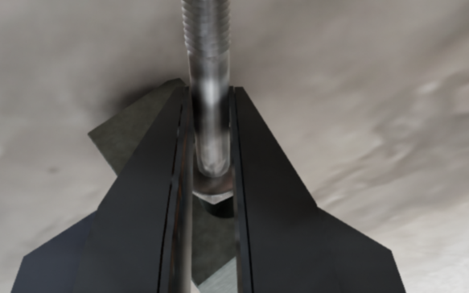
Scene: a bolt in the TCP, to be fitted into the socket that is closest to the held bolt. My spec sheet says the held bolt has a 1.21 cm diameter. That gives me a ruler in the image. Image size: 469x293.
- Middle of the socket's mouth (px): (228, 190)
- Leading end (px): (214, 183)
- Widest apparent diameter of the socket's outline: 61 px
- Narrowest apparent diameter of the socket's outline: 53 px
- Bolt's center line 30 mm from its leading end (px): (211, 46)
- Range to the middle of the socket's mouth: 10.2 cm
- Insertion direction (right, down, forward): [0.18, 0.58, 0.80]
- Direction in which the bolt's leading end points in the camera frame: [0.01, 0.67, 0.75]
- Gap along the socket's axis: 18.3 mm
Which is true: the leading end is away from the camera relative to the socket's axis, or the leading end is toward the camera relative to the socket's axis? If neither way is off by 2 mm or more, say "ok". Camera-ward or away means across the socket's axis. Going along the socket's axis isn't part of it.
Toward
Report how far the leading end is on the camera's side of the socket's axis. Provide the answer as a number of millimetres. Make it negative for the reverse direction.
8.4
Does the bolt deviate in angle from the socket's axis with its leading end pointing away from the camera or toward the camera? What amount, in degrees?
Toward, 3°
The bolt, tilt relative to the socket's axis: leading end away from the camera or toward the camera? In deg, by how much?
Toward, 3°
